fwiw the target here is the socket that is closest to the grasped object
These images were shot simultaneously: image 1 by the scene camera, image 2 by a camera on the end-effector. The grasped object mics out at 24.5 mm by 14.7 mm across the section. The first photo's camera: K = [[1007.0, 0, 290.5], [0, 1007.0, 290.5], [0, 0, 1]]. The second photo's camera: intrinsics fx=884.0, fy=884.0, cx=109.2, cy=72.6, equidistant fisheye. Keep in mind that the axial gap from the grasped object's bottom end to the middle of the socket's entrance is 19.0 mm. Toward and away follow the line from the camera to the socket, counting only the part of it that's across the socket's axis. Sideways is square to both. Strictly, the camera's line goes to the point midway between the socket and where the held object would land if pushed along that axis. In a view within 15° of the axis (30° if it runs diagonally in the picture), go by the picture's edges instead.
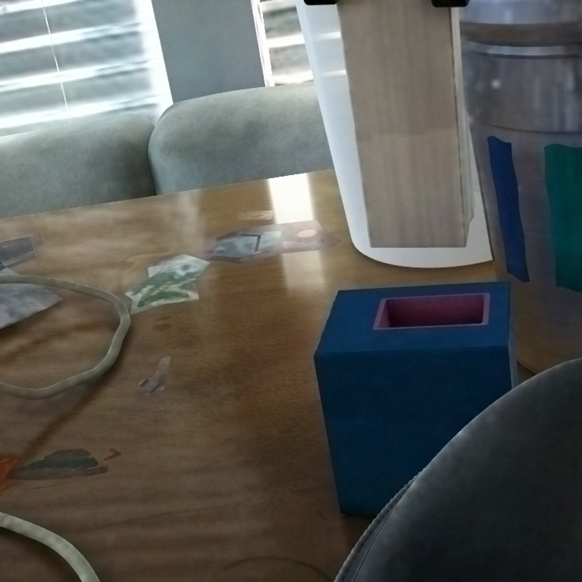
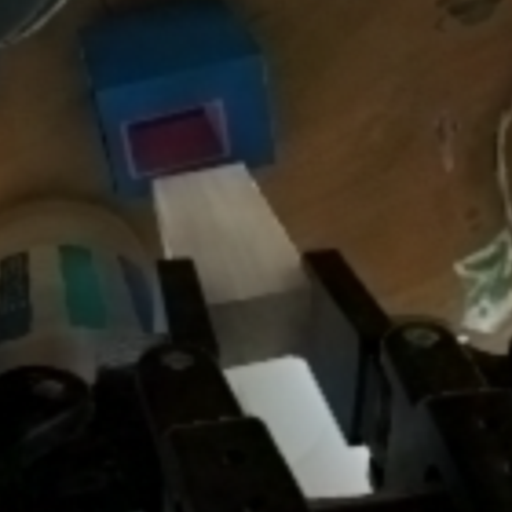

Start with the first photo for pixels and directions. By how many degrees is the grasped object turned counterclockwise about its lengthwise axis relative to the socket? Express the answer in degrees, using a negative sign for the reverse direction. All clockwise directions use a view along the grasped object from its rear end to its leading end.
-3
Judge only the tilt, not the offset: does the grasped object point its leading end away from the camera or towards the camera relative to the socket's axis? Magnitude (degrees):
12 degrees away
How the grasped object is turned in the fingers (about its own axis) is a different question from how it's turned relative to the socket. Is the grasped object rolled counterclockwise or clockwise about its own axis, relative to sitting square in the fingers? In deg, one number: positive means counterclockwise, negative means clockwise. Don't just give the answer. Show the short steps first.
Across its leading end, its midline runs from (373, 232) to (469, 231)
Square in the fingers, that would run from (375, 228) to (468, 235)
So it's rolled about 8° counterclockwise
Answer: 8
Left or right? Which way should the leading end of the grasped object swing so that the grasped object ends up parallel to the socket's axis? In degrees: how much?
1 degree right
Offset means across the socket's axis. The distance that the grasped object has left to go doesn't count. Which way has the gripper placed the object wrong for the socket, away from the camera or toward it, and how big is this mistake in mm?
Away from the camera, 7.9 mm.
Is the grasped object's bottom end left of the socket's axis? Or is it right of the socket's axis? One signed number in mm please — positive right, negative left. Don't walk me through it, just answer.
-0.6
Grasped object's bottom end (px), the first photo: (420, 231)
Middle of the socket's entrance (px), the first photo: (432, 310)
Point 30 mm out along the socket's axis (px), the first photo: (419, 202)
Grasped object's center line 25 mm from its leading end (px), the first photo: (412, 147)
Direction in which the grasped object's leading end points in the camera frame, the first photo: [0.16, 0.78, 0.60]
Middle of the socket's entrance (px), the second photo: (176, 139)
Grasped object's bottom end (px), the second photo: (200, 196)
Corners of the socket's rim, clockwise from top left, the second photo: (125, 125), (217, 103), (225, 153), (135, 175)
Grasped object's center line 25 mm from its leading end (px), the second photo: (215, 231)
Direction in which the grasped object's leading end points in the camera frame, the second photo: [-0.04, -0.20, 0.98]
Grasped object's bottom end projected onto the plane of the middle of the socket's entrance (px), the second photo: (186, 162)
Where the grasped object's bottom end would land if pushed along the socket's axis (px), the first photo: (428, 297)
